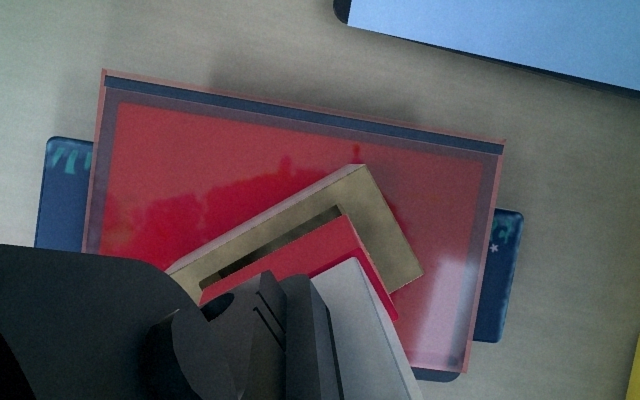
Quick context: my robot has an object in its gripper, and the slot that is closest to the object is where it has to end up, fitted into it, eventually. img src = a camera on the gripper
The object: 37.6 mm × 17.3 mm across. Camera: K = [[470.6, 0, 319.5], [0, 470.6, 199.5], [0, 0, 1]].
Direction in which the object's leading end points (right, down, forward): [-0.08, -0.28, 0.96]
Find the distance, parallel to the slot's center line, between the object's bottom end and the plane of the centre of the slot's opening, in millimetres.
Unclear from nearly end-on: about 0 to 8 mm. A side view would help.
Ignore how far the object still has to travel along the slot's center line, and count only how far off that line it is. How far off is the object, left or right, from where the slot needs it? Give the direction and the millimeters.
0.7 mm right
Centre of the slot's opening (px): (288, 276)
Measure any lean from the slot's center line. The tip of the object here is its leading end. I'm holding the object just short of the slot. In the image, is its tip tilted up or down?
Up
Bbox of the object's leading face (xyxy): [202, 212, 379, 345]
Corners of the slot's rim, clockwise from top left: (197, 282), (340, 202), (377, 269), (237, 349)
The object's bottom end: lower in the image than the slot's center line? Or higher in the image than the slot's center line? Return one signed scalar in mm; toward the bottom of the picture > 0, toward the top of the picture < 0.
0.1
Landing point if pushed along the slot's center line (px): (291, 276)
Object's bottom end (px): (291, 280)
